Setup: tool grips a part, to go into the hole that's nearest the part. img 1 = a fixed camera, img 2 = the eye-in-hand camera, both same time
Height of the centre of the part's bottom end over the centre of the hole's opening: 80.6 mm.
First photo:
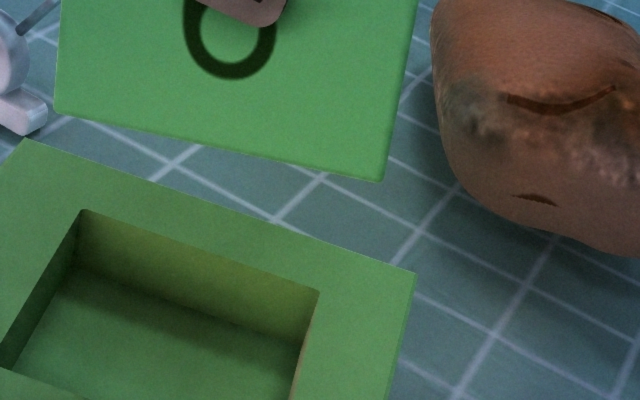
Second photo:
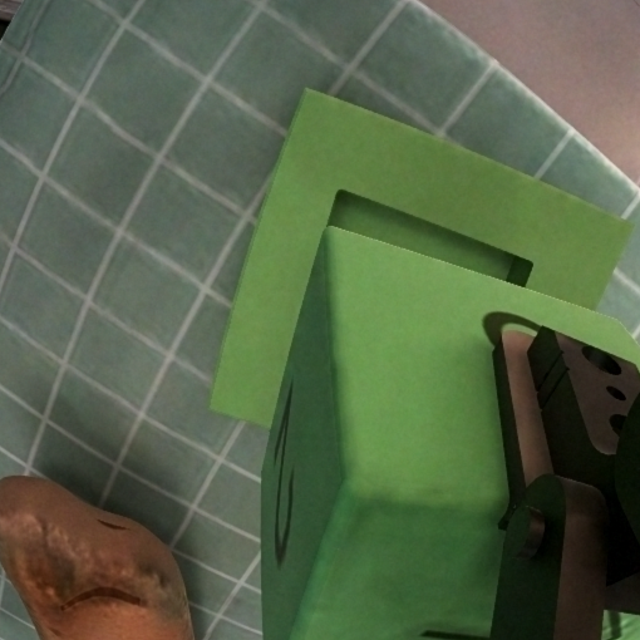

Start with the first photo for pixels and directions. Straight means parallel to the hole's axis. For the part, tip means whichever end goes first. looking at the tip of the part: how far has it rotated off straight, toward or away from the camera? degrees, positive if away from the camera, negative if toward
-11.3°
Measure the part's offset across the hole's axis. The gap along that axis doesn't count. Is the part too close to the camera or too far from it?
Too close
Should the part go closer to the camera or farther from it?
Farther
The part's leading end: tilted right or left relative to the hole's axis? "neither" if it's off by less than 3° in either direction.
Right
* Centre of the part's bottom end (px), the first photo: [243, 101]
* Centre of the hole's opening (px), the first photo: [170, 324]
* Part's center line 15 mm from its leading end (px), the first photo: [252, 39]
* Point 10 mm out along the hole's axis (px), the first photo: [177, 297]
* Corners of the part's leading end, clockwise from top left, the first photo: [36, 111], [134, 33], [414, 92], [381, 186]
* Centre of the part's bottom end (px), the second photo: [433, 398]
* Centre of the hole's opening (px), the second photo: [407, 318]
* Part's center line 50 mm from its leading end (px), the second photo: [491, 579]
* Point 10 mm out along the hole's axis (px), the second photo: [410, 328]
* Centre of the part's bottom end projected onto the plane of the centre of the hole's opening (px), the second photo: [403, 294]
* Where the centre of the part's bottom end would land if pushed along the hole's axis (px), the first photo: [177, 349]
